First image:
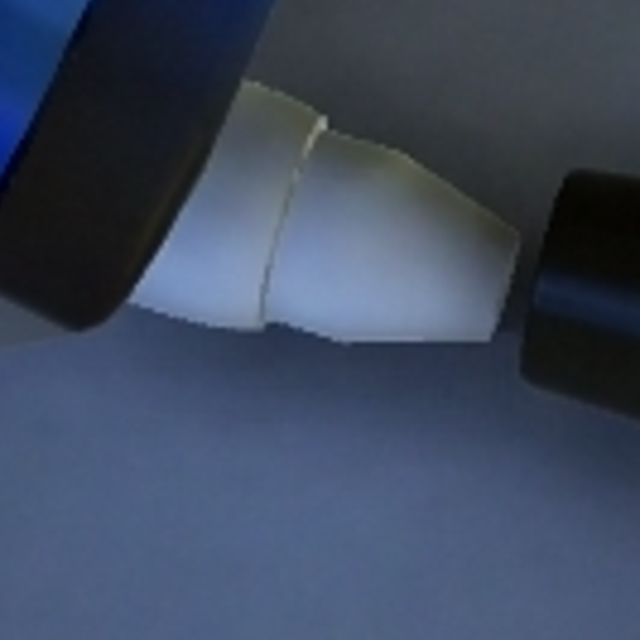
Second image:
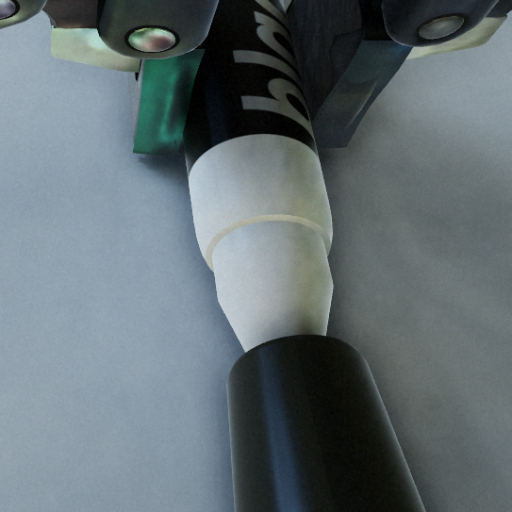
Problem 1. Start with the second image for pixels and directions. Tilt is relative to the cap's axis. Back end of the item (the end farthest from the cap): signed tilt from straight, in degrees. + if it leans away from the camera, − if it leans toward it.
-4°
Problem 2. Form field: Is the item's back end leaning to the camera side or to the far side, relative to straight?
The back end leans 4° to the camera side.
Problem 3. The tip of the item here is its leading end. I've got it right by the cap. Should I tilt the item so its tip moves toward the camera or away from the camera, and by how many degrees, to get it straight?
Tip toward the camera, 4°
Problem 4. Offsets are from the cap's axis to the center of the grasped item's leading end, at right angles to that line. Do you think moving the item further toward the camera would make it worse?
No
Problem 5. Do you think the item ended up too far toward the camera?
No
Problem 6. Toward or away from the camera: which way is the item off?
Away from the camera
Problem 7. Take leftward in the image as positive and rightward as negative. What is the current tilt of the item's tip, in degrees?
2°
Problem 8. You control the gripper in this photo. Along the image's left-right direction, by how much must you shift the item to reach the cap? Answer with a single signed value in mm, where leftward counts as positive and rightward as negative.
-1 mm
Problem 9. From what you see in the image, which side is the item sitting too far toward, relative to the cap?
The left
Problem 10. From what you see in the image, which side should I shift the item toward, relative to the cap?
The right
